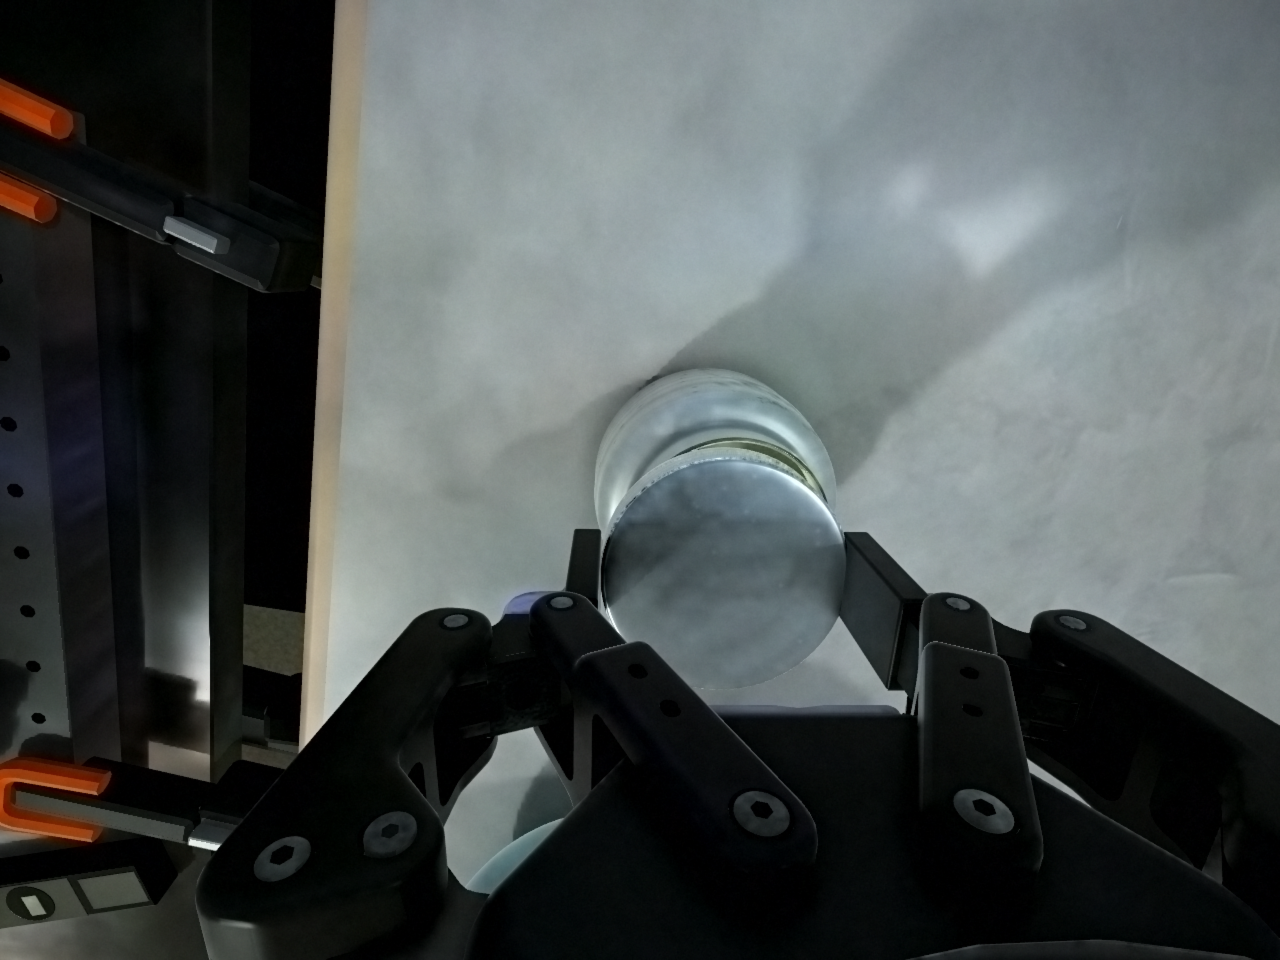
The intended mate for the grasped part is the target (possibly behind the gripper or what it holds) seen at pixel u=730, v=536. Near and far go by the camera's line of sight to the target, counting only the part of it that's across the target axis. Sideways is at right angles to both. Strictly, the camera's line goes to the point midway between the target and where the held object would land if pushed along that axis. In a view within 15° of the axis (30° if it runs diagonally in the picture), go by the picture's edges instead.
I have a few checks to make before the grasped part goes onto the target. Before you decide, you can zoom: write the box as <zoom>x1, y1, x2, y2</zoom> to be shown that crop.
<zoom>560, 350, 1010, 800</zoom>
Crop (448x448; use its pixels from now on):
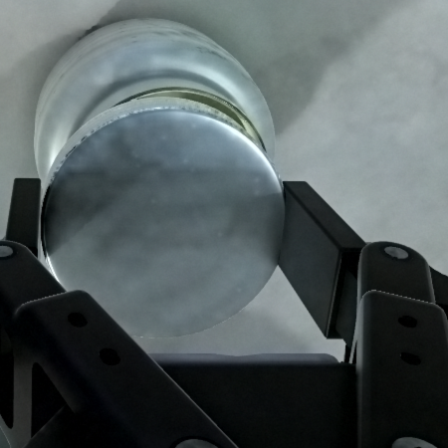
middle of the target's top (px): (169, 186)
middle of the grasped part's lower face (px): (158, 210)
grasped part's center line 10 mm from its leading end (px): (163, 225)
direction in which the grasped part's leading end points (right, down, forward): [-0.02, -0.25, 0.97]
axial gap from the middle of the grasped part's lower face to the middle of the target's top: 11.6 mm
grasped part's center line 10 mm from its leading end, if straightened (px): (164, 227)
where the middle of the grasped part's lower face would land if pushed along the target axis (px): (151, 193)

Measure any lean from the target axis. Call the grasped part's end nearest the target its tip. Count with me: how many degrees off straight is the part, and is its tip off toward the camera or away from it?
4 degrees, away from the camera.

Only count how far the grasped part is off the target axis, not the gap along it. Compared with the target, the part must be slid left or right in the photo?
Right
